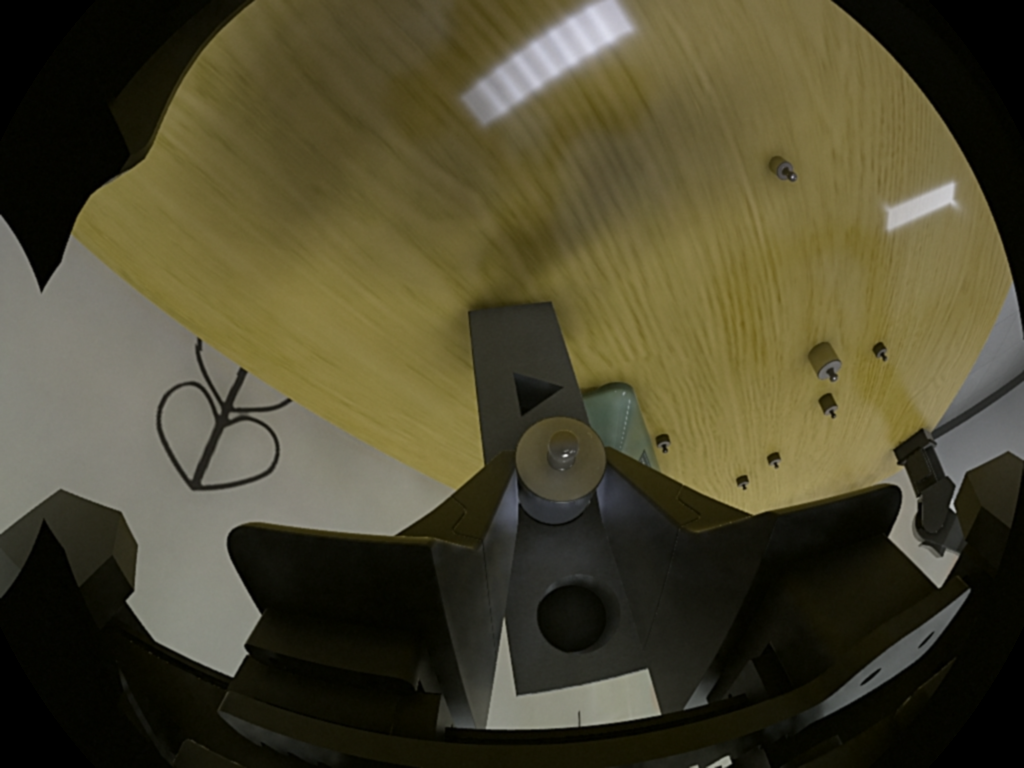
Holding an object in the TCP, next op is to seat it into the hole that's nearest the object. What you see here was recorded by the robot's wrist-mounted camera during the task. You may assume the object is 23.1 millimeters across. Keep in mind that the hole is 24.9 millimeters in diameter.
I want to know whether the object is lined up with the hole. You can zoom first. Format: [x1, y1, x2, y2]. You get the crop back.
[460, 400, 650, 590]
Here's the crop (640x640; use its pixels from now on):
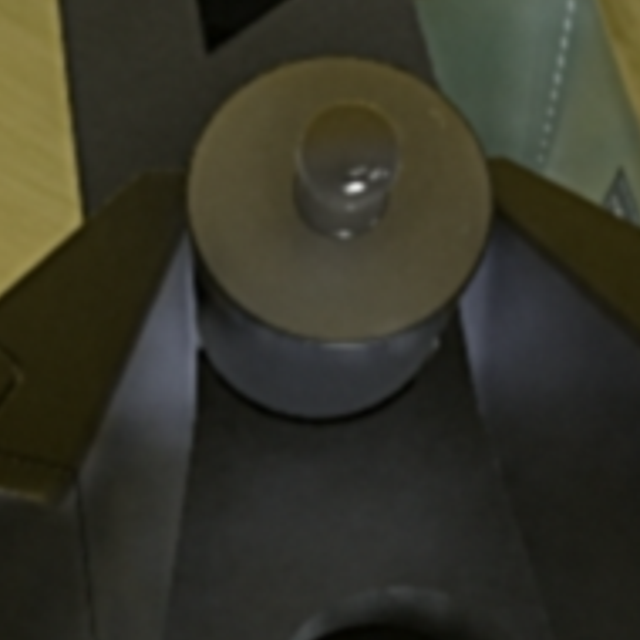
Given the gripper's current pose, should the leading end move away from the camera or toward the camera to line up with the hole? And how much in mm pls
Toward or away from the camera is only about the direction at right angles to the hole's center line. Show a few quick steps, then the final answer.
Leading end at (317,295), hole at (316,304)
Gap along the axis ≈ 7.6 mm
Pushed straight in, it lands at (312,325)
Its miss has a component of 21.1 px toward the camera
Scale that way ≈ 9.41 px/mm
Offset = 21.1 / 9.41 = 2.2 mm
Final answer: away, 2.2 mm
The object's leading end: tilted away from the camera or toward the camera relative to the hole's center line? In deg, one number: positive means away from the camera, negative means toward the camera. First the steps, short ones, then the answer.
If it were straight, the object would be seen about 23° from end-on
It's seen about 17° from end-on
Its tail end leans 23 - 17 = 6° toward the camera, so its leading end points away from the camera
Final answer: 6
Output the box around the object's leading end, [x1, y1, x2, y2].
[191, 179, 441, 417]
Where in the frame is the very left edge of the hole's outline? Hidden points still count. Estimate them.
(191,285)
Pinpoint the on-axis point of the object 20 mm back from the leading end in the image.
(333,224)
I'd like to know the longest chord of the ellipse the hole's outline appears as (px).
253 px
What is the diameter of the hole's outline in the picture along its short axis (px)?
231 px
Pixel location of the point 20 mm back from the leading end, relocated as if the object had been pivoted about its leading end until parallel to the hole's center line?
(332,197)
